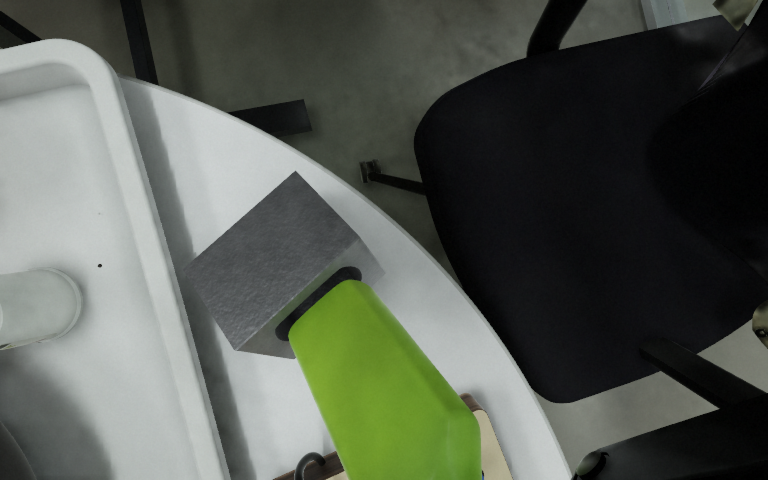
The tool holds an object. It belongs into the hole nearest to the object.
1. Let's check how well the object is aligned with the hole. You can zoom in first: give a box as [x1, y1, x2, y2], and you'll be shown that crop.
[160, 110, 530, 480]
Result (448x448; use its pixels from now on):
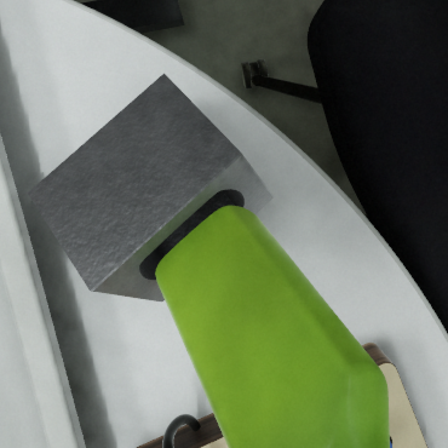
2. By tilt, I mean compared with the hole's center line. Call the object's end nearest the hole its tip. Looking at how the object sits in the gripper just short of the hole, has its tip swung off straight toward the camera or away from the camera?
Its tip has swung 26° away from the camera.
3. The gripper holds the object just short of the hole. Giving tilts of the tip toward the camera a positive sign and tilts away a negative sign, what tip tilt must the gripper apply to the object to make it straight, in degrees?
+26°
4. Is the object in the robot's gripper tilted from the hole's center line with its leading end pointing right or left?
Right
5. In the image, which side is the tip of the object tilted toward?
Right
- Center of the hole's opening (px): (195, 235)
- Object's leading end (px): (210, 251)
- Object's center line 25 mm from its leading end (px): (237, 295)
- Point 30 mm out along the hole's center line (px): (243, 294)
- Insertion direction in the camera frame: [-0.65, -0.65, 0.40]
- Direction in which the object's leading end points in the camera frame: [-0.46, -0.44, 0.77]
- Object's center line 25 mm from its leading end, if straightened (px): (251, 302)
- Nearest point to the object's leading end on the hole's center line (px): (209, 252)
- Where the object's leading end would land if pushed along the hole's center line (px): (197, 235)
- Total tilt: 27 degrees
